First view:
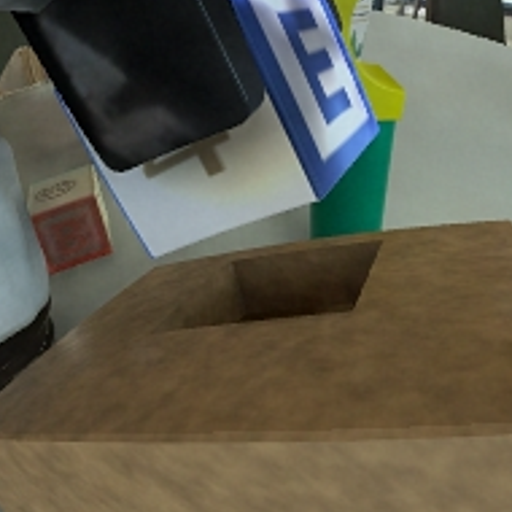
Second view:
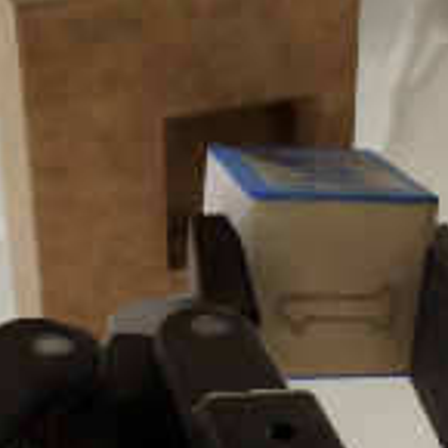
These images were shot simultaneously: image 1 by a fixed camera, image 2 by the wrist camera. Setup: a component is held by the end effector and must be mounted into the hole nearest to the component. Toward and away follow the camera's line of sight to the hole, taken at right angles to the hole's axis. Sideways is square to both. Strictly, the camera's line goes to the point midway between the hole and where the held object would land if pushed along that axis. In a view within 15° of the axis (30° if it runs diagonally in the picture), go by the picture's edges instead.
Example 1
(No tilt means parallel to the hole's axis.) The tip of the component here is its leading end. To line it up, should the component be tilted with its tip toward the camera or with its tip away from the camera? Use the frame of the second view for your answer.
Tilt it 14° with its tip toward the camera.
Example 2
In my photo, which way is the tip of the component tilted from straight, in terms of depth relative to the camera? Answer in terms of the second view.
Away from the camera
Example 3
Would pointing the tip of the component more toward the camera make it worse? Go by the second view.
No
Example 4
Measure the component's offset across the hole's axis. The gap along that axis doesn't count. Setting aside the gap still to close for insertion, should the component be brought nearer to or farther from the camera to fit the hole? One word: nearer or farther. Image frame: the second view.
nearer
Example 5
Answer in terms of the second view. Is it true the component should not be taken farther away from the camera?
Yes
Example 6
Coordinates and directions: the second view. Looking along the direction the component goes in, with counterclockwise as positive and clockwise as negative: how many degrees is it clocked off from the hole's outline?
-8°
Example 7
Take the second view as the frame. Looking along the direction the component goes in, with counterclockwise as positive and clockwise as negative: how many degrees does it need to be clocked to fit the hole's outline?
8°
